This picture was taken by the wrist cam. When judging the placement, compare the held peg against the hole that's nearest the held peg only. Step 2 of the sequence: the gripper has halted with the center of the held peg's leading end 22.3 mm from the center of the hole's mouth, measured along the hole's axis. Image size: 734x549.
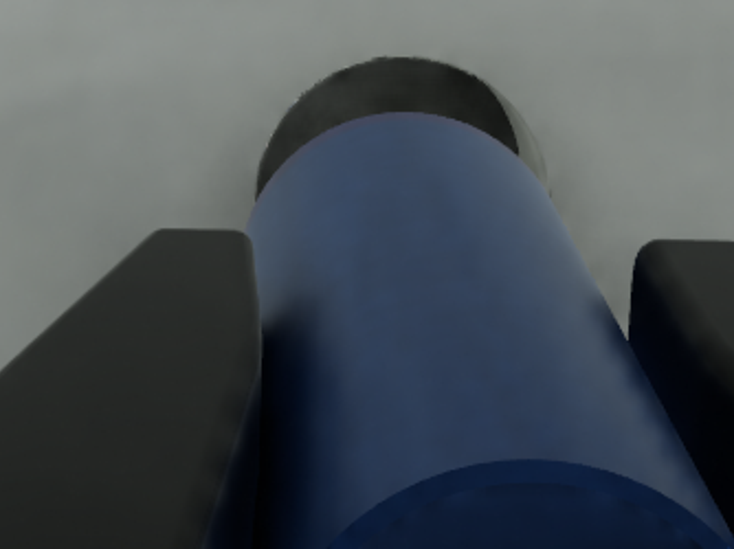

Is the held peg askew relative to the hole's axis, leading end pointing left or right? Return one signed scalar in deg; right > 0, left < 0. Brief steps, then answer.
Leading end at (402, 271)
30 mm back along its center line: (473, 489)
If it were straight, that would be at (460, 402)
The difference has a component of 12.8 px right
At about 26.77 px/mm, that's 12.8 / 26.77 = 0.5 mm
Its back end leans asin(0.5 / 30) = 1° that way, so its leading end points left
Final answer: -1
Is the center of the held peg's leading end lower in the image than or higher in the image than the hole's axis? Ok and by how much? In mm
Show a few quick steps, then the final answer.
Leading end at (402, 271), hole at (402, 205)
Gap along the axis ≈ 22.3 mm
Pushed straight in, it lands at (374, 208)
Its miss has a component of 3.0 px down in the image
Scale that way ≈ 17.61 px/mm
Offset = 3.0 / 17.61 = 0.2 mm
Final answer: Lower, 0.2 mm
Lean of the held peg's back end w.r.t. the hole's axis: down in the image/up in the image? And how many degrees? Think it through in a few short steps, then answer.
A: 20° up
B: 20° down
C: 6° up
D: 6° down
Leading end at (402, 271)
30 mm back along its center line: (473, 489)
If it were straight, that would be at (460, 402)
The difference has a component of 88.4 px down in the image
At about 27.04 px/mm, that's 88.4 / 27.04 = 3.3 mm
Its back end leans asin(3.3 / 30) = 6° that way, so its leading end points up in the image
Final answer: D
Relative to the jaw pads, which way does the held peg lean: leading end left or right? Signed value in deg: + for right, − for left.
0
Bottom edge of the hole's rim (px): (403, 355)
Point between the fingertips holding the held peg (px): (404, 360)
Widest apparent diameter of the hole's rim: 297 px
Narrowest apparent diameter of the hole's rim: 292 px
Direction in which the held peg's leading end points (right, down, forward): [0.01, -0.06, 1.00]
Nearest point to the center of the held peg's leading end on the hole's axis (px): (435, 268)
